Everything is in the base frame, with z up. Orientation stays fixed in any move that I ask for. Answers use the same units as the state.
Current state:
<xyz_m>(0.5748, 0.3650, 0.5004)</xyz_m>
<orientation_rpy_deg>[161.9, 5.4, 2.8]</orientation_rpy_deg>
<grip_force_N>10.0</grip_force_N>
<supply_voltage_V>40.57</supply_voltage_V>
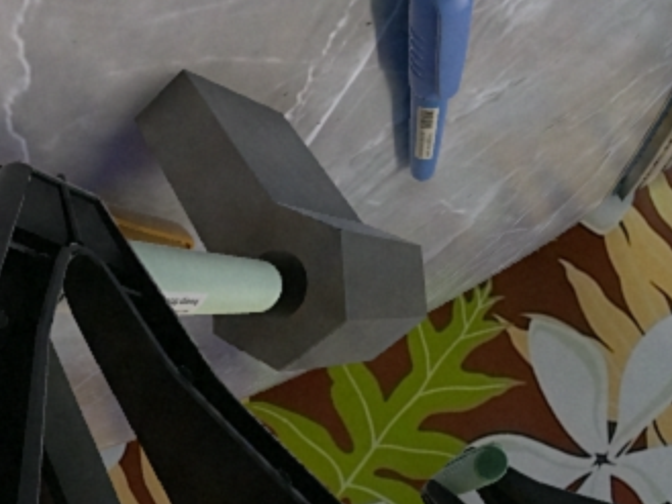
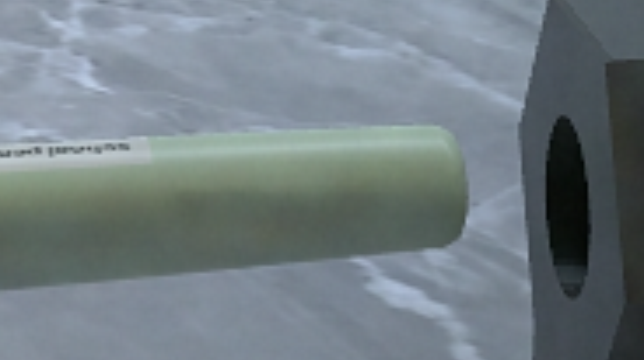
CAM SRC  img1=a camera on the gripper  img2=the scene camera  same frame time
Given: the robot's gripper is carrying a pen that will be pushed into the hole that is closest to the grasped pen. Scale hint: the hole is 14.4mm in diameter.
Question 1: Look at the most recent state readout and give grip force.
10.0 N
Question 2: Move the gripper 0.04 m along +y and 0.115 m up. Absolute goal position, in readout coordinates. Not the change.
(0.5748, 0.4050, 0.6154)
